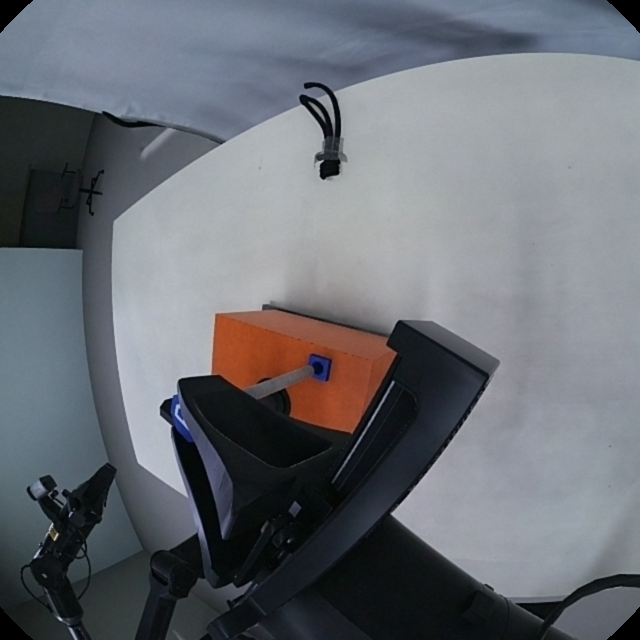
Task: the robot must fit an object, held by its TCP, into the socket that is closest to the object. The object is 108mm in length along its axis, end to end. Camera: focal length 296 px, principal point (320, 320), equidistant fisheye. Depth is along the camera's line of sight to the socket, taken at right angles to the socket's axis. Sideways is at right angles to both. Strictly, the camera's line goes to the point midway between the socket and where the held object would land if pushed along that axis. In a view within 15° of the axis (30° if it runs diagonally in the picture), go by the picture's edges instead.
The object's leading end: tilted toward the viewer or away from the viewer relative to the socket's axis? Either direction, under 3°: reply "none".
none
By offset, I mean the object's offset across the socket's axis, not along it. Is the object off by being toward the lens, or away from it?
Toward the lens, 1.9 mm.
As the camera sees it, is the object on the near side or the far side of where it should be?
the near side
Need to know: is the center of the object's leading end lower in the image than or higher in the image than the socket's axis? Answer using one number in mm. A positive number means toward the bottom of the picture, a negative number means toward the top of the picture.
-0.3
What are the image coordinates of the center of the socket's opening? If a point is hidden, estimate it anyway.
(317, 368)
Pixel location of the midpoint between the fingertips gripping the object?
(191, 407)
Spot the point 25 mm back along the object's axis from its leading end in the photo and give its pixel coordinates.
(291, 378)
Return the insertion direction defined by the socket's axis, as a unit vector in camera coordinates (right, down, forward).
[0.50, -0.07, 0.86]
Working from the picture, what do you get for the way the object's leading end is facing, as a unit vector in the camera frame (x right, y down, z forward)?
[0.49, -0.07, 0.87]
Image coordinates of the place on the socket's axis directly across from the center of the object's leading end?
(309, 371)
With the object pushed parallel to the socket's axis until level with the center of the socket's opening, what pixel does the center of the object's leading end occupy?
(319, 367)
